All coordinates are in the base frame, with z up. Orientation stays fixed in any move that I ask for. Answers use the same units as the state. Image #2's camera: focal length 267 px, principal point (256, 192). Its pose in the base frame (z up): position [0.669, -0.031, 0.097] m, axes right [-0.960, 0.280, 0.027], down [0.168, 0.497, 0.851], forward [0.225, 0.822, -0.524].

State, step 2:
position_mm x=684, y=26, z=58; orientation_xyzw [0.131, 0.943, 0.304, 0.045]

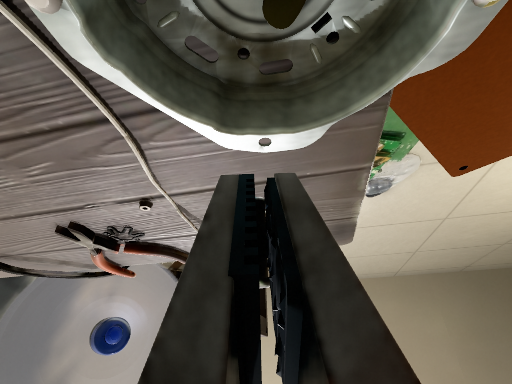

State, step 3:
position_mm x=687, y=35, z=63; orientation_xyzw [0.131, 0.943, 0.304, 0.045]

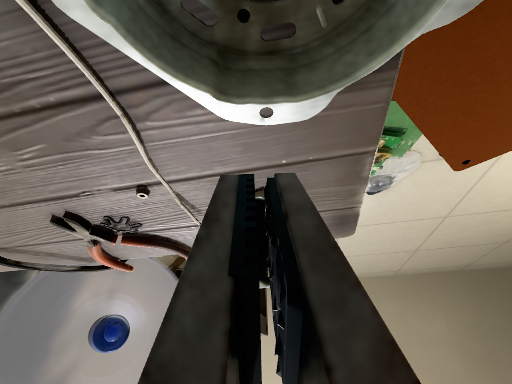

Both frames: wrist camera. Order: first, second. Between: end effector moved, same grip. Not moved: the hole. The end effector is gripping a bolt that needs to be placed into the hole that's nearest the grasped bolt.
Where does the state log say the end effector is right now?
x=687, y=35, z=63
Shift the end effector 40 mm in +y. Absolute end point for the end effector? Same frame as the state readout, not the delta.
x=687, y=75, z=63
